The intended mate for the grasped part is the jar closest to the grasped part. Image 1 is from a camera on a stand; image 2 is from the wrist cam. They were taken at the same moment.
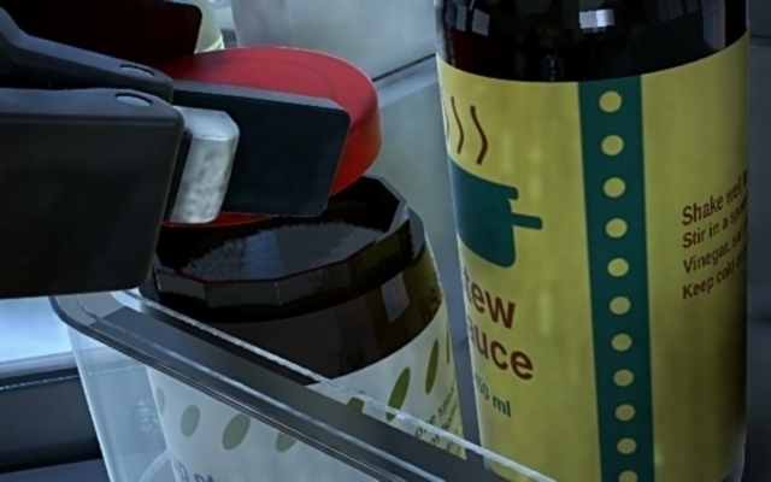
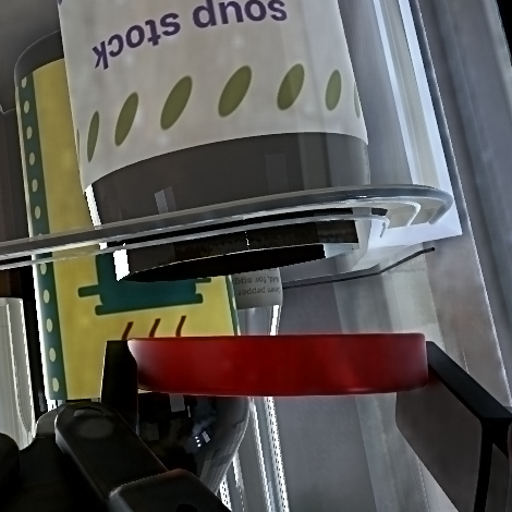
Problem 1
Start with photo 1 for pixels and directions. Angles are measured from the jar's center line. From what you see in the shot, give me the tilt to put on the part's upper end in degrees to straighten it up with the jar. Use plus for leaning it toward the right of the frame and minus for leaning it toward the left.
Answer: -2°
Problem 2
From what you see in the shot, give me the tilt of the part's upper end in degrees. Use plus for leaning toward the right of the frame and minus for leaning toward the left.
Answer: 2°
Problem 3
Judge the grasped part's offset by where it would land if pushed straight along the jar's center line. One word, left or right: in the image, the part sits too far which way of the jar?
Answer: left
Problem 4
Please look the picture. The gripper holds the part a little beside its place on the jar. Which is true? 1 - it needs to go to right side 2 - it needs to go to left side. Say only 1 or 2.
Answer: 1
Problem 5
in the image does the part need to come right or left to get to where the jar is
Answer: right
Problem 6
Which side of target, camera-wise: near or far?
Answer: Far.
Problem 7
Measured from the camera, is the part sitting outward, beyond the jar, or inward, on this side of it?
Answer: Outward
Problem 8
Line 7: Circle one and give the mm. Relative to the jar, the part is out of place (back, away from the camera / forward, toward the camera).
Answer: Back, away from the camera, 1.6 mm
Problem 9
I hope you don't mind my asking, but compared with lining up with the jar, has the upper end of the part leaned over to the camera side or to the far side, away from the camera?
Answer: Camera side
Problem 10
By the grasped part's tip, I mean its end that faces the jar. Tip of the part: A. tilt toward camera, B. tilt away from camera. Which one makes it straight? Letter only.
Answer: A
